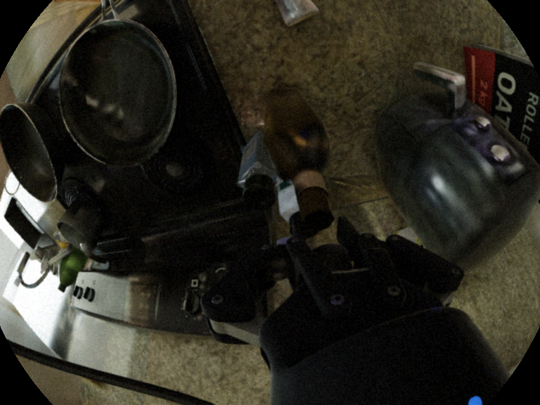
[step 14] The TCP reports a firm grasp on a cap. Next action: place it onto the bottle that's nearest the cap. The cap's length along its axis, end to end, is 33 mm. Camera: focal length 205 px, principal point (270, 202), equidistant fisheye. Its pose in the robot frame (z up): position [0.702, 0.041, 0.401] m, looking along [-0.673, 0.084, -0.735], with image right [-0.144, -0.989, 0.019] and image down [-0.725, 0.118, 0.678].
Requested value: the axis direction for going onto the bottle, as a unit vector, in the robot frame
[0.00, 0.00, -1.00]

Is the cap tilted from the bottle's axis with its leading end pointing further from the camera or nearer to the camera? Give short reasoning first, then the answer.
If it were straight, the cap would be seen about 60° from end-on
It's seen about 54° from end-on
Its tail end leans 60 - 54 = 6° nearer to the camera, so its leading end points further from the camera
Answer: Further

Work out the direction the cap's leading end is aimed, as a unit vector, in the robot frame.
[-0.11, -0.02, -0.99]

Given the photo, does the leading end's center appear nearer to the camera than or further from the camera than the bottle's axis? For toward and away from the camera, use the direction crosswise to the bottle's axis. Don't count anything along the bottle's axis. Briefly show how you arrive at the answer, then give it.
Leading end at (327, 256), bottle at (318, 221)
Gap along the axis ≈ 25.7 mm
Pushed straight on, it lands at (320, 229)
Its miss has a component of 8.4 px further from the camera
Scale that way ≈ 0.81 px/mm
Offset = 8.4 / 0.81 = 10.4 mm
Answer: Further

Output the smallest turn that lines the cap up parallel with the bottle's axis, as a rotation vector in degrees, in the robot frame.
[1, -6, 0]

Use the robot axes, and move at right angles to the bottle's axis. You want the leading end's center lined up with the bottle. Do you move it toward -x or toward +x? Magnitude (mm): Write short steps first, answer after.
Move to the right ≈ -0.4 mm, along [0.18, -0.98, 0.00]
Move further from the camera ≈ -10.3 mm, along [-0.98, -0.18, 0.00]
x: -0.4 × 0.18 + -10.3 × -0.98 = 10.0 mm
Answer: +x, 10.0 mm

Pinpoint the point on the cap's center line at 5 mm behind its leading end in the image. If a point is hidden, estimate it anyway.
(328, 262)

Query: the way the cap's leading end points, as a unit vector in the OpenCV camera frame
[0.02, -0.60, 0.80]

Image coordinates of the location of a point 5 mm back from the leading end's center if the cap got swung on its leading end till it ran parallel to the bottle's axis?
(328, 262)
